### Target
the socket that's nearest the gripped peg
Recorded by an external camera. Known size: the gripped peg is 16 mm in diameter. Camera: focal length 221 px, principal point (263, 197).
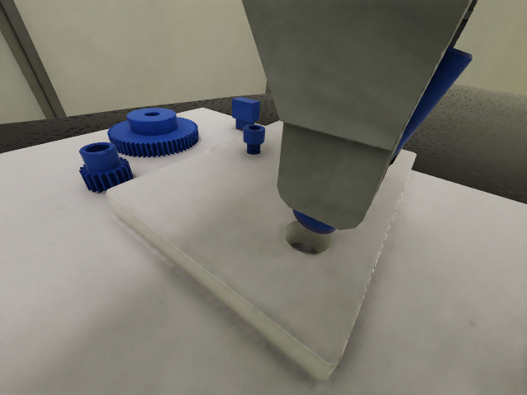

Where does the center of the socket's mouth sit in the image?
(307, 235)
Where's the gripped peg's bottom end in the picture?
(315, 214)
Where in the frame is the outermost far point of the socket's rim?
(311, 220)
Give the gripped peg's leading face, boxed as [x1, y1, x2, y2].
[292, 197, 337, 234]
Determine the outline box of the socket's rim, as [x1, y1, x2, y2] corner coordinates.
[284, 219, 330, 253]
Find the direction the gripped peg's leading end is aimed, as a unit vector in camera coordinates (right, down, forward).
[-0.25, 0.69, 0.68]
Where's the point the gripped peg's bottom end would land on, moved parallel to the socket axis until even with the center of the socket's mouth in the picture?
(308, 238)
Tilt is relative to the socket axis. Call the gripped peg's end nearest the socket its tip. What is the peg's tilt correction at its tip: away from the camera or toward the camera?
The tip needs 4° toward the camera.
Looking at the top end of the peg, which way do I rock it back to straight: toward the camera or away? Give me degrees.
Away from the camera, 4°
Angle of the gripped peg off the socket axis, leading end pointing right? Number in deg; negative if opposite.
-13
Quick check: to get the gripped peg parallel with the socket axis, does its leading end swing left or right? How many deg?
13 degrees right
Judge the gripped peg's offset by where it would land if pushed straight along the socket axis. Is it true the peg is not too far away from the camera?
Yes
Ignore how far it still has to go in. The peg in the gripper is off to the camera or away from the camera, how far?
To the camera, 2 mm.
